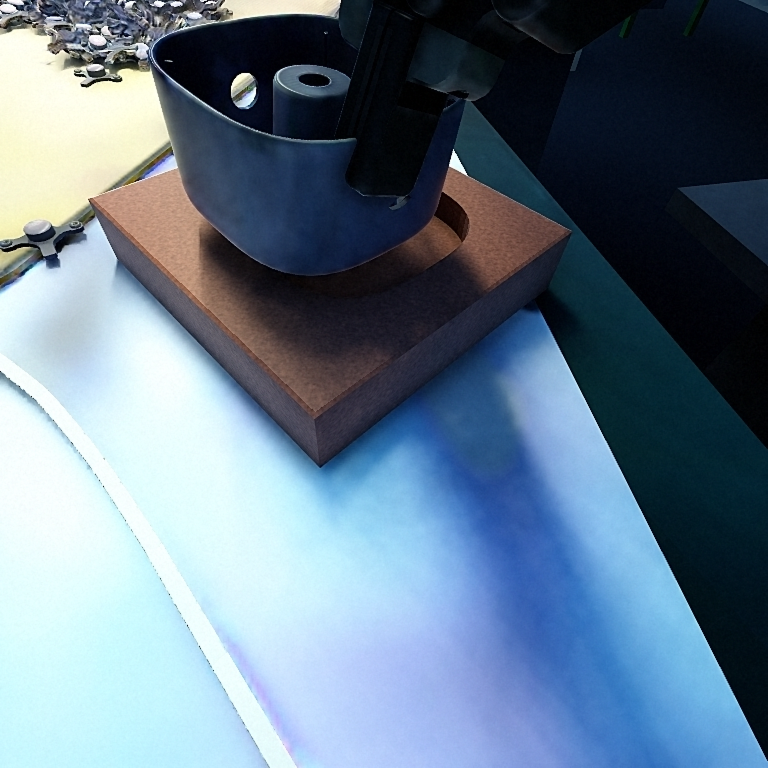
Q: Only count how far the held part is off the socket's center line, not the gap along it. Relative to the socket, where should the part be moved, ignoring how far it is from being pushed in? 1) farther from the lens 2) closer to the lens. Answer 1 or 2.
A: 1
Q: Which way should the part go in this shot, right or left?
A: It should go right.
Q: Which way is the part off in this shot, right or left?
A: It's off to the left.
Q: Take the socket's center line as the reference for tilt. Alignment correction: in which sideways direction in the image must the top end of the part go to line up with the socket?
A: Left
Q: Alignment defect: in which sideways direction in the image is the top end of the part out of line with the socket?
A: Right
